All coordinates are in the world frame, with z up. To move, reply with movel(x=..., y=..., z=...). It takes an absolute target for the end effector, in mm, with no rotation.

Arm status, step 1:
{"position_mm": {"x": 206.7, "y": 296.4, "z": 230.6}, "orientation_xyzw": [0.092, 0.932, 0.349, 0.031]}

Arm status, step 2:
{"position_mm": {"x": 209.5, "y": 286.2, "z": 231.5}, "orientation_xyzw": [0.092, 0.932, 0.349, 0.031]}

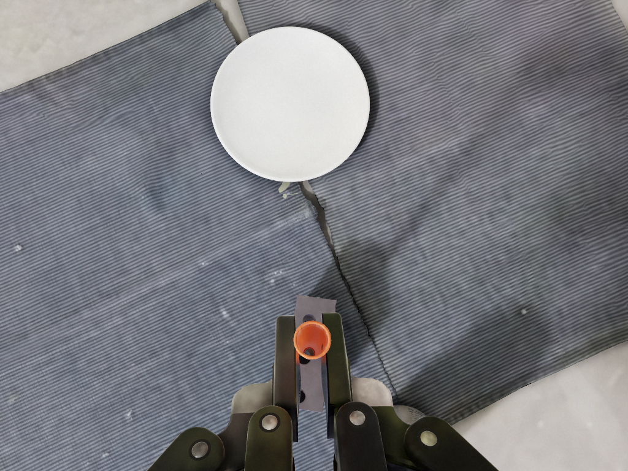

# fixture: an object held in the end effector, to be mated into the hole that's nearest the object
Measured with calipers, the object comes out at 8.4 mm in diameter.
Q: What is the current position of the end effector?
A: {"x": 209.5, "y": 286.2, "z": 231.5}
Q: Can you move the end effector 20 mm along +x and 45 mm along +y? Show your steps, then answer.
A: Now at {"x": 209.5, "y": 286.2, "z": 231.5}
Move by {"x": 20.0, "y": 45.0, "z": 0.0}
x: 209.5 + 20.0 = 229.5
y: 286.2 + 45.0 = 331.2
z: 231.5 + 0.0 = 231.5
So: movel(x=229.5, y=331.2, z=231.5)
